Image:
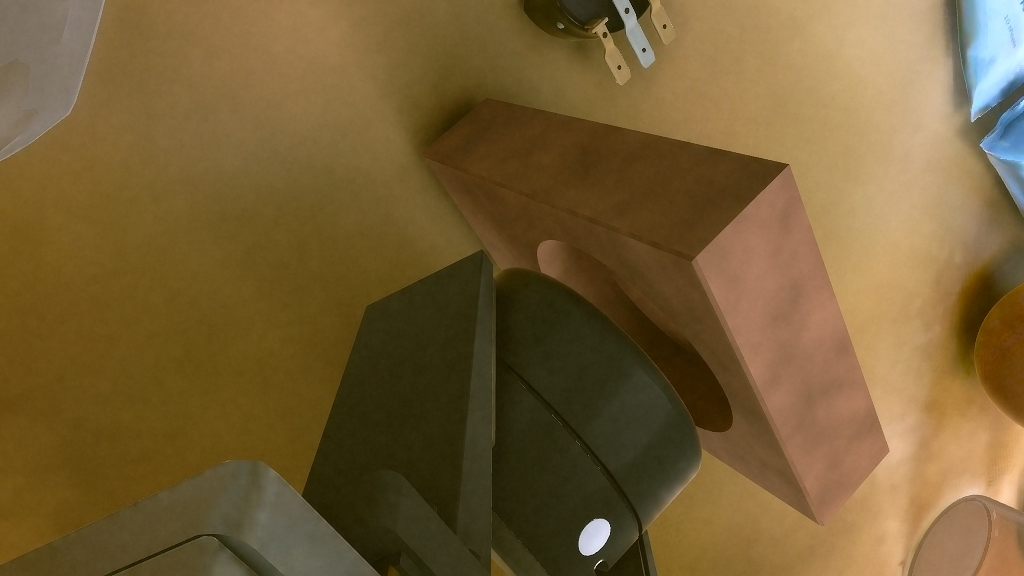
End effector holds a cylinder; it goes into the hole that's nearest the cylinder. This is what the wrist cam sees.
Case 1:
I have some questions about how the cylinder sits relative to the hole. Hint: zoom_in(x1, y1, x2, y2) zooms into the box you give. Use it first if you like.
zoom_in(430, 56, 950, 576)
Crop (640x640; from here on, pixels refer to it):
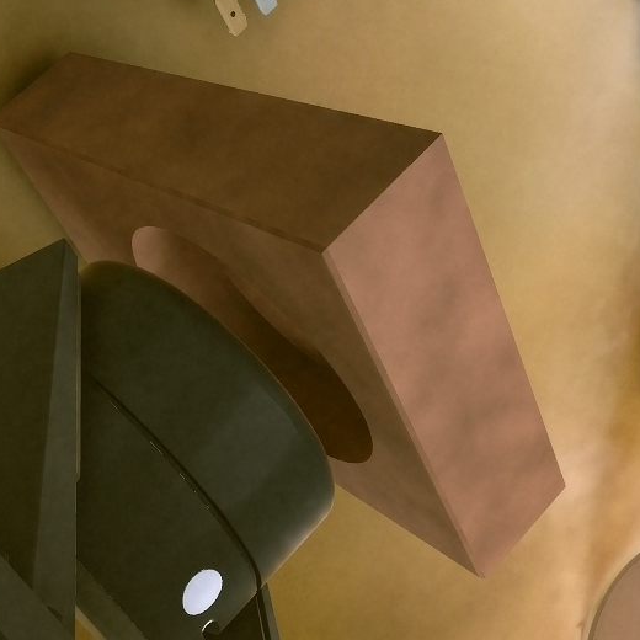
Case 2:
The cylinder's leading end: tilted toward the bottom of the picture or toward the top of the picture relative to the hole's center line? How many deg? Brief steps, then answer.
Leading end at [210, 379]
20 mm back along its center line: [124, 464]
If it were straight, that would be at [124, 465]
The difference has a component of 0.8 px toward the top of the picture
At about 6.36 px/mm, that's 0.8 / 6.36 = 0.1 mm
Its tail end leans asin(0.1 / 20) = 0° that way
=> 0 deg
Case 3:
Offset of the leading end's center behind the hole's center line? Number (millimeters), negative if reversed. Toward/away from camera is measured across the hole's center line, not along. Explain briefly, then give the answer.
Leading end at [210, 379], hole at [244, 347]
Gap along the axis ≈ 10.8 mm
Pushed straight in, it lands at [255, 334]
Its miss has a component of 16.7 px toward the viewer
Scale that way ≈ 1.64 px/mm
Offset = 16.7 / 1.64 = 10.2 mm
=> -10.2
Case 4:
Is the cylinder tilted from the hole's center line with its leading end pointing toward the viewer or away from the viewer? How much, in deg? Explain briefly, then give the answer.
Leading end at [210, 379]
20 mm back along its center line: [124, 464]
If it were straight, that would be at [124, 465]
The difference has a component of 0.7 px toward the viewer
At about 0.66 px/mm, that's 0.7 / 0.66 = 1.1 mm
Its tail end leans asin(1.1 / 20) = 3° that way, so its leading end points away from the viewer
=> away, 3 deg
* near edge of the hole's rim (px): [281, 310]
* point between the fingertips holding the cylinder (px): [101, 429]
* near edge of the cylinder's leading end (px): [249, 340]
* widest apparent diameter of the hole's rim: 324 px
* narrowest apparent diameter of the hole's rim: 89 px
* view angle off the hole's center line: 74 deg
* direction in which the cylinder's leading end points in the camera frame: [0.71, -0.65, 0.26]
